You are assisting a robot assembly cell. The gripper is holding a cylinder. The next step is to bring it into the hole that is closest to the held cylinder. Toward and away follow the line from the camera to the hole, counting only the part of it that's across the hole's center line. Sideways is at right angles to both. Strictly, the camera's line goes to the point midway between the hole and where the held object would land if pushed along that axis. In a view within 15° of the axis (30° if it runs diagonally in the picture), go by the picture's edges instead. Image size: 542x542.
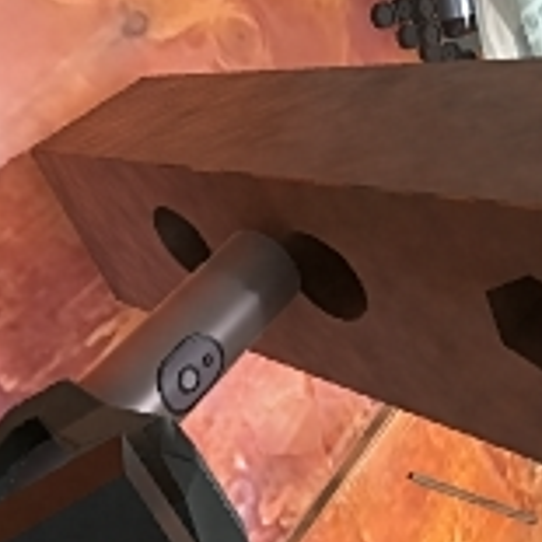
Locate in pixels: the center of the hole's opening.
[322, 277]
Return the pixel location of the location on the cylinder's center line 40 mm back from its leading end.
[160, 371]
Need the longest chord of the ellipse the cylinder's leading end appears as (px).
87 px
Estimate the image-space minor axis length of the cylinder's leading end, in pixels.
47 px
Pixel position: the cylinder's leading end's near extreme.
[281, 247]
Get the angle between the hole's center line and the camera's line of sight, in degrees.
61°
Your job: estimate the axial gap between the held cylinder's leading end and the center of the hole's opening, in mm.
4.8 mm
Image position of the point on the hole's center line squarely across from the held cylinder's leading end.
[310, 289]
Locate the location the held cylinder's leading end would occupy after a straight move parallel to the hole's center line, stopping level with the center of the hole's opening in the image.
[277, 254]
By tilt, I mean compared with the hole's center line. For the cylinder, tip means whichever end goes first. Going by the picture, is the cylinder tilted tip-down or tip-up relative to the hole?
tip-up
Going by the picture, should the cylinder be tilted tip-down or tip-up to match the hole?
tip-down
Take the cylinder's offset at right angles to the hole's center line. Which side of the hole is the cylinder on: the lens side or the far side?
the far side
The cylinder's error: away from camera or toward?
Away from the camera.
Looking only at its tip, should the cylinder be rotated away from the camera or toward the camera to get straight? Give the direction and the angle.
Toward the camera, 6°
